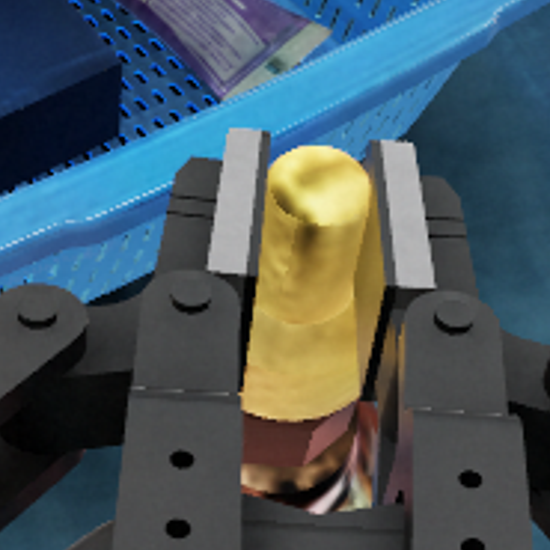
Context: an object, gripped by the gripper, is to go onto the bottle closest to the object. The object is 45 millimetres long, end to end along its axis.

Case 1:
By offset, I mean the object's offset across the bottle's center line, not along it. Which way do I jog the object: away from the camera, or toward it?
toward

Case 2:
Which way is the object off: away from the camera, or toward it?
away

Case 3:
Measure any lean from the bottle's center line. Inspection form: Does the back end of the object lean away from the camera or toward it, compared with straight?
The back end leans 2.8° toward the camera.

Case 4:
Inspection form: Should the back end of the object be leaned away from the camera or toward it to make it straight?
The back end should be leaned 2.8° away from the camera.
